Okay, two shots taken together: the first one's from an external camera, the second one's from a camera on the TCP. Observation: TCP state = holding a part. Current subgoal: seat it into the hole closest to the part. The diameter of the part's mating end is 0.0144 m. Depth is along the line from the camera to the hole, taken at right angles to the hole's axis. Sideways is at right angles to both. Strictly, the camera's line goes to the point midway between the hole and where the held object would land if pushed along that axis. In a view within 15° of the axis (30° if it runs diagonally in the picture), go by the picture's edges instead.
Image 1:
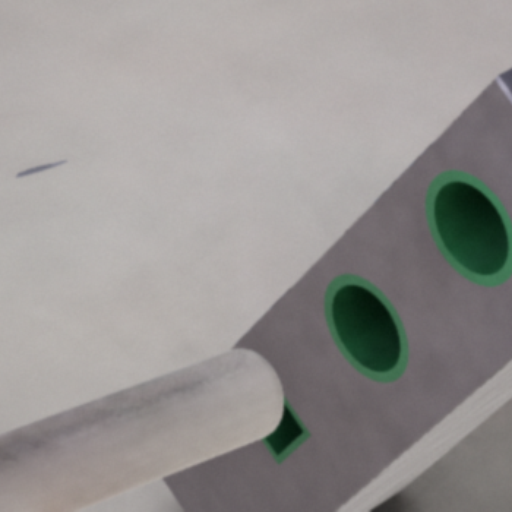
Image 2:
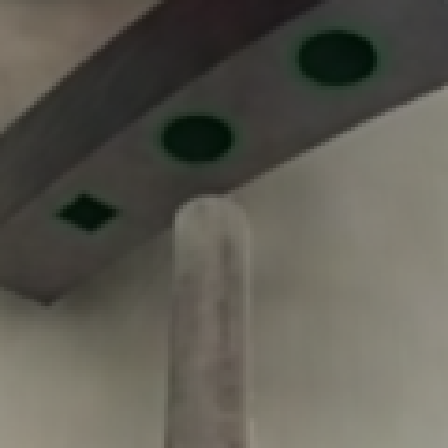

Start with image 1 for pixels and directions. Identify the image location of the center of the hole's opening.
x=366, y=328
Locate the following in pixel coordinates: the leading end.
x=259, y=388
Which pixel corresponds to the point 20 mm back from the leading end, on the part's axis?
x=161, y=426
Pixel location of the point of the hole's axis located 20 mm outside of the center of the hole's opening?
x=276, y=381
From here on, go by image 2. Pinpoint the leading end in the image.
x=211, y=215
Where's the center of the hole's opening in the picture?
x=197, y=139
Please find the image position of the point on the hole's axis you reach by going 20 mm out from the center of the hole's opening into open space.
x=196, y=202
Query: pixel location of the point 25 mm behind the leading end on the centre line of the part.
x=210, y=301
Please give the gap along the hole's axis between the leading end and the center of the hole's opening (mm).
26
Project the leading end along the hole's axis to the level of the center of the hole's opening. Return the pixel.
x=211, y=131
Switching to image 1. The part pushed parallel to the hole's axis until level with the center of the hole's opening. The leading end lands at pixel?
x=377, y=320
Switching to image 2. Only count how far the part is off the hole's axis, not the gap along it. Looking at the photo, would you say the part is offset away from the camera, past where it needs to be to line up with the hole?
No
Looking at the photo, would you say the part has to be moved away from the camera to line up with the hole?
Yes
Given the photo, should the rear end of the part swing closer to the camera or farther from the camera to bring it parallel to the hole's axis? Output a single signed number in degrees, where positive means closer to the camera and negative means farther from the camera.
-9
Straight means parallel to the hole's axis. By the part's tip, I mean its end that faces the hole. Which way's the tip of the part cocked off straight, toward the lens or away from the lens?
Away
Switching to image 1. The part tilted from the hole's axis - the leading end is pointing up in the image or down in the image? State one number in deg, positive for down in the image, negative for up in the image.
8
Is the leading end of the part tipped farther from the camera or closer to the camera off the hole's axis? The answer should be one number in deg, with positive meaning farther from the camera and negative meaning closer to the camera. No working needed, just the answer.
5
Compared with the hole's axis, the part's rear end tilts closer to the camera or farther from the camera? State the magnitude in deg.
5 degrees closer
